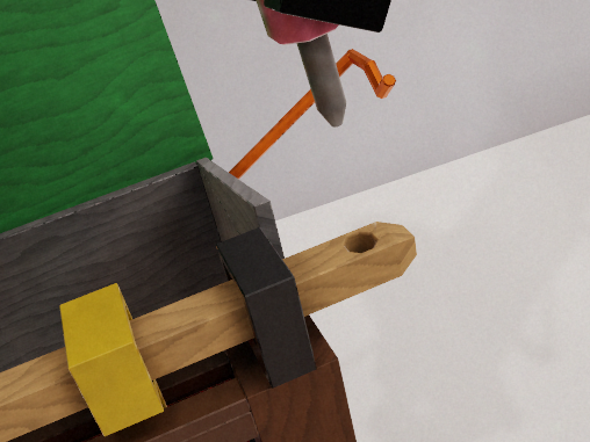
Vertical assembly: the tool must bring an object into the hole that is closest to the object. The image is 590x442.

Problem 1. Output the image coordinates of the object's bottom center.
(337, 125)
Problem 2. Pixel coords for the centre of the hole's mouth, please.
(360, 242)
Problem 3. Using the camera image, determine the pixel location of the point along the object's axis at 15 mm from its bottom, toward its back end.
(315, 50)
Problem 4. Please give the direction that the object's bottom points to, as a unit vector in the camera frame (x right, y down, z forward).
[0.32, 0.81, 0.49]
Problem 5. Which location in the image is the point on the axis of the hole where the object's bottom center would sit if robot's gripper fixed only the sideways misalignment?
(339, 125)
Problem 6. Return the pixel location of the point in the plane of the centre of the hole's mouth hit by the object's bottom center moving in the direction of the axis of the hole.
(357, 241)
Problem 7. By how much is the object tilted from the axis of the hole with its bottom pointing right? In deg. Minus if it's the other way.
6
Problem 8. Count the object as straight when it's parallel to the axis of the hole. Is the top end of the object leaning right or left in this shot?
Left.
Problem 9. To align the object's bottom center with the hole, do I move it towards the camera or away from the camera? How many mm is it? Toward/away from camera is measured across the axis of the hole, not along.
Towards, 0.5 mm
